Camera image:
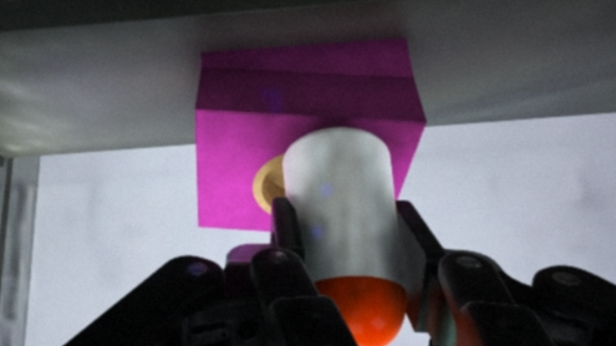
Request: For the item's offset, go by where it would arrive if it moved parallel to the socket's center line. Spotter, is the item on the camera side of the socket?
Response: Yes
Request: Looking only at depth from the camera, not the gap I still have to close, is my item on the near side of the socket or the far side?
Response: It's on the near side.
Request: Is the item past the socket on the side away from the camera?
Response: No
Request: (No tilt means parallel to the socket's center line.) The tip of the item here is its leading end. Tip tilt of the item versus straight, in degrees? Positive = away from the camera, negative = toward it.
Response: -9°
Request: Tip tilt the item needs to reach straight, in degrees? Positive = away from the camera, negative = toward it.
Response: +9°
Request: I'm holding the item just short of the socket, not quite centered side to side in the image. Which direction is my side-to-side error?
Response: Rightward.
